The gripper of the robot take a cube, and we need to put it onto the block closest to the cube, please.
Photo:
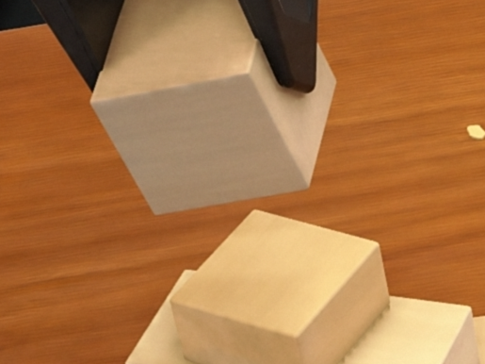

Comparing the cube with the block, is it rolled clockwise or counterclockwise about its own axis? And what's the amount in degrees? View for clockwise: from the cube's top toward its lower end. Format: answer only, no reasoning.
21° counterclockwise

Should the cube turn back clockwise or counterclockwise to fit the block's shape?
clockwise

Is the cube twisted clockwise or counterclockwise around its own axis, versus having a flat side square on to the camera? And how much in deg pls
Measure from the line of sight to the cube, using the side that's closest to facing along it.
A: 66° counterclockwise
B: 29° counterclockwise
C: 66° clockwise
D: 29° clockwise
D

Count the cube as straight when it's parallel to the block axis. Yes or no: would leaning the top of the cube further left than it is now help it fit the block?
no

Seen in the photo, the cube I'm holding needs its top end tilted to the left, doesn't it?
No

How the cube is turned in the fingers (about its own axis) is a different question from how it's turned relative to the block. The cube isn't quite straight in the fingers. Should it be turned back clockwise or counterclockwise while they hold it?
It should be turned back counterclockwise, 2 degrees.

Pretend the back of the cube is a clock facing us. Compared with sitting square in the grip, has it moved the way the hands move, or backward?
It has moved the way the hands move, 2°.
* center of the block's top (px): (274, 270)
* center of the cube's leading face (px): (247, 148)
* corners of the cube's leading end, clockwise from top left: (187, 108), (338, 81), (310, 191), (154, 217)
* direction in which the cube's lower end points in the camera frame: [0.34, 0.69, 0.63]
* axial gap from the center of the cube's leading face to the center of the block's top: 28.5 mm
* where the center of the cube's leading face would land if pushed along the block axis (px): (274, 272)
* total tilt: 13°
